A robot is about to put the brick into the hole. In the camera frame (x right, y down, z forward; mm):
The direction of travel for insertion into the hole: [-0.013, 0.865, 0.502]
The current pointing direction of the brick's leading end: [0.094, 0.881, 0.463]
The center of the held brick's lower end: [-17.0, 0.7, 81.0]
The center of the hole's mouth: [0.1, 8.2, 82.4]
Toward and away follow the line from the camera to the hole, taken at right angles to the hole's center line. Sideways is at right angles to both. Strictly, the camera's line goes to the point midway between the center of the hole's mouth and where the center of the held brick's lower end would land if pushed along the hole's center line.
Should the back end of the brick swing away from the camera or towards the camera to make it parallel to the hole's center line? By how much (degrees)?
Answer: towards, 3°
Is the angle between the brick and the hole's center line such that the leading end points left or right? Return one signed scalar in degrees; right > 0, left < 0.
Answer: +6
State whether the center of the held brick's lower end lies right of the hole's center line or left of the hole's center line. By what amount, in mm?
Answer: left, 16.8 mm
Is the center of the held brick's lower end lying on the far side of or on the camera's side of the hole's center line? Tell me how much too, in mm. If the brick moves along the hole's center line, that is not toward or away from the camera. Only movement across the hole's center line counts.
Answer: far side, 4.5 mm
